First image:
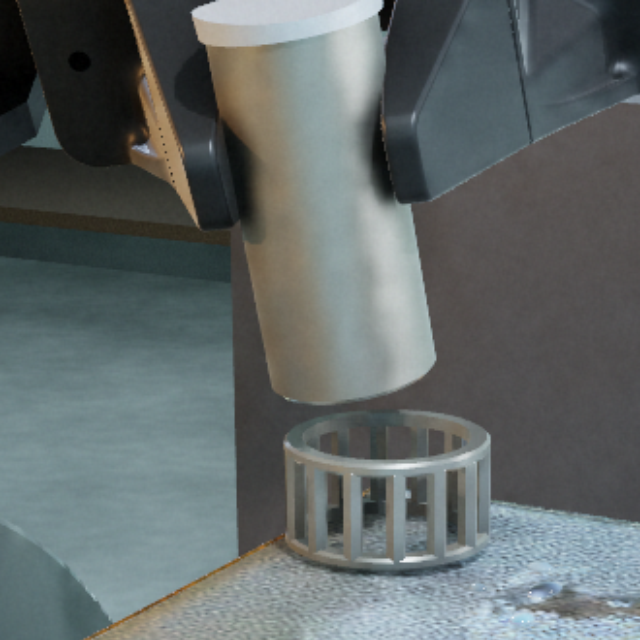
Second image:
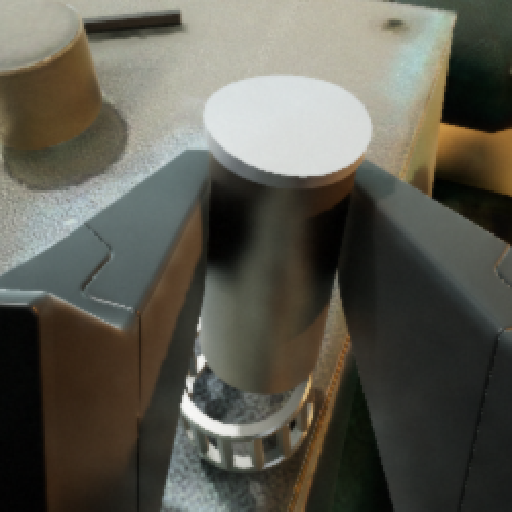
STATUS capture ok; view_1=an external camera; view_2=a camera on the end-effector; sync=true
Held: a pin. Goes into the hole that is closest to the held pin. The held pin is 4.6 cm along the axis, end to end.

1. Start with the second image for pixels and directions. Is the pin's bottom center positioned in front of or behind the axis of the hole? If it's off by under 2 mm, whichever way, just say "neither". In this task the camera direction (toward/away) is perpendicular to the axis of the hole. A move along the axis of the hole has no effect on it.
neither
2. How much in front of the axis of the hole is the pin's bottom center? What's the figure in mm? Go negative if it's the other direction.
1
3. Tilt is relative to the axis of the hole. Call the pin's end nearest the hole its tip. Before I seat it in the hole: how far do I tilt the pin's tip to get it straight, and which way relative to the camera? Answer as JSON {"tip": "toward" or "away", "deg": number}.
{"tip": "away", "deg": 5.1}
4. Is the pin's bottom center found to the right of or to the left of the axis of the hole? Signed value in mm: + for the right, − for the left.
4
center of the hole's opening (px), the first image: (387, 436)
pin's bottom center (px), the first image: (354, 374)
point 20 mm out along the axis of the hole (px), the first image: (386, 272)
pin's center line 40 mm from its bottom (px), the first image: (295, 46)
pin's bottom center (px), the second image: (259, 340)
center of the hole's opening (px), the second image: (239, 364)
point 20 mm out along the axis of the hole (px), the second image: (228, 297)
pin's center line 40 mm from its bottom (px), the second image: (282, 151)
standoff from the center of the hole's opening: 7 mm
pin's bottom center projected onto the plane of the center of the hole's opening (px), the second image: (262, 364)
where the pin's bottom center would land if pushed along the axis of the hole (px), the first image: (354, 435)
